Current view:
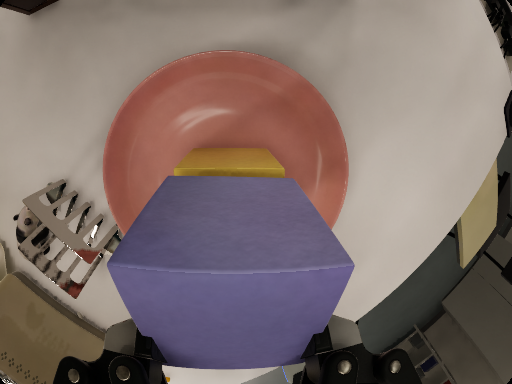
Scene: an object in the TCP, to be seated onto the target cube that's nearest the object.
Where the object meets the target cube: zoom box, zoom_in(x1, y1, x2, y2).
zoom_in(90, 70, 370, 350)
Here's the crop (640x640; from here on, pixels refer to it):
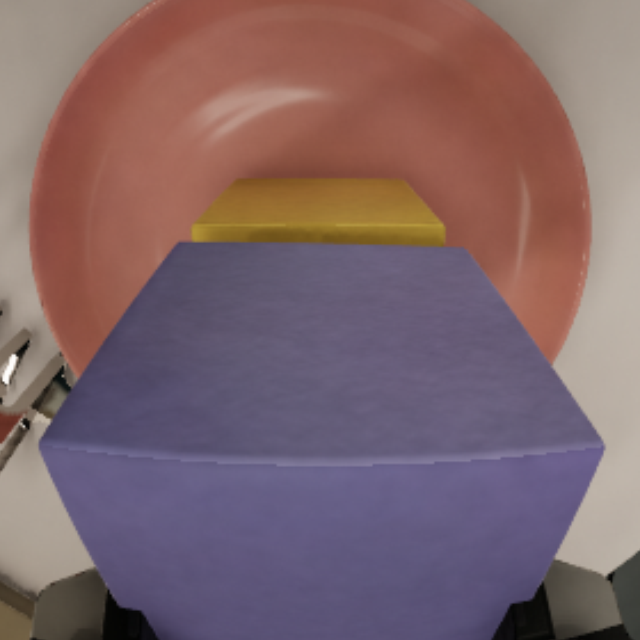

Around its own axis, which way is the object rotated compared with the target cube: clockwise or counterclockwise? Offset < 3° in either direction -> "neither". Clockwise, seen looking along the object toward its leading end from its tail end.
neither

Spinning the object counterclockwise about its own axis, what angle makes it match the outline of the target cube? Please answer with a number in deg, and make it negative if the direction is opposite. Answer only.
1

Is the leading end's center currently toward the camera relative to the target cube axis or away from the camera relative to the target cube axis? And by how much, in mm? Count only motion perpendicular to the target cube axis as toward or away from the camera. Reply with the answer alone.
0.8 mm toward

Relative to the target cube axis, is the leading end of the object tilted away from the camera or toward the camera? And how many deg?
2° toward

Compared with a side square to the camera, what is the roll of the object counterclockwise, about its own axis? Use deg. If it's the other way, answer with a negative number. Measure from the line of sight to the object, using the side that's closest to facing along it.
0
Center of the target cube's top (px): (318, 342)
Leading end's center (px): (320, 366)
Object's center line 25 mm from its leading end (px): (320, 443)
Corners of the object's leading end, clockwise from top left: (176, 239), (467, 245), (433, 458), (206, 457)
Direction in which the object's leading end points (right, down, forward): [-0.10, -0.40, 0.91]
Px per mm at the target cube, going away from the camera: 3.6
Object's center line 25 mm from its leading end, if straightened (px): (320, 438)
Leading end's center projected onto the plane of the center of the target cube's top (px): (319, 339)
